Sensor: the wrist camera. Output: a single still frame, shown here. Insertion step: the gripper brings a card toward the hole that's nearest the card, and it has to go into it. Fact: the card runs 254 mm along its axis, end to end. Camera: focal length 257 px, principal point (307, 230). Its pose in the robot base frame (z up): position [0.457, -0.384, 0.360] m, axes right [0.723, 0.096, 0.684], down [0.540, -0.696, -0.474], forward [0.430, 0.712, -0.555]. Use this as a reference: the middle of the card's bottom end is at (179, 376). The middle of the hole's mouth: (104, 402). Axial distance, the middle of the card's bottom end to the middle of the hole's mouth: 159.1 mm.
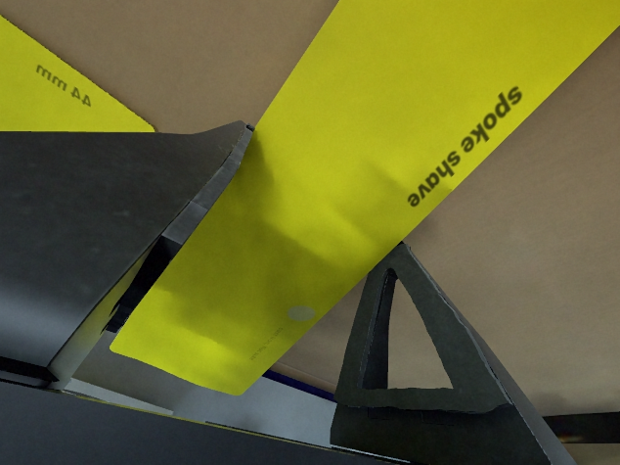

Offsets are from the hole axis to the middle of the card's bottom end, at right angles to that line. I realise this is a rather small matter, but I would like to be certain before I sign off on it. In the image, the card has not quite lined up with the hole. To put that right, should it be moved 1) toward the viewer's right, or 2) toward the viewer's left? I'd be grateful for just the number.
2

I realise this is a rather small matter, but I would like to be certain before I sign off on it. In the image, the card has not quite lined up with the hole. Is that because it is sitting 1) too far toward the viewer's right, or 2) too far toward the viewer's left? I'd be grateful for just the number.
1

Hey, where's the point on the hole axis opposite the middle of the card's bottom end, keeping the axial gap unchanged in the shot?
(177, 373)

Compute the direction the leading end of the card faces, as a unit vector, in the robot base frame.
[0.07, -0.35, -0.94]

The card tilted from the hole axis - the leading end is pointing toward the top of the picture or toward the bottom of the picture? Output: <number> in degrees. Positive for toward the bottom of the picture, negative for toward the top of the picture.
21

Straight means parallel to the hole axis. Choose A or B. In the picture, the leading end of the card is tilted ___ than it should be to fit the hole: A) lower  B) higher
A

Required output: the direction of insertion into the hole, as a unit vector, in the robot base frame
[0.00, 0.00, -1.00]

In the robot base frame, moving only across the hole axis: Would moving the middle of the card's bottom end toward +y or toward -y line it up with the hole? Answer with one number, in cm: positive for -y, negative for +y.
-0.10

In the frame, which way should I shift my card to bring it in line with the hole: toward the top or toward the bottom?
top

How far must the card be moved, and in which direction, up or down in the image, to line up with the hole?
1.2 mm up

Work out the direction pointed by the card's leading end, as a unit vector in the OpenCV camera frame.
[-0.62, 0.72, 0.30]

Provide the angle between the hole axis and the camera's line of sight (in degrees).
11

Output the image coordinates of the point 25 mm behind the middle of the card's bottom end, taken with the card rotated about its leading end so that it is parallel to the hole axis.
(200, 368)

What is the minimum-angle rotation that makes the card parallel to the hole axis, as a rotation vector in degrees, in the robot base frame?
[20, 4, 0]

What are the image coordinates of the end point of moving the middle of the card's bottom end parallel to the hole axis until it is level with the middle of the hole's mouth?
(105, 404)

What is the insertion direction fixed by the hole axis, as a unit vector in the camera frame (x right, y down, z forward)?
[-0.68, 0.47, 0.56]
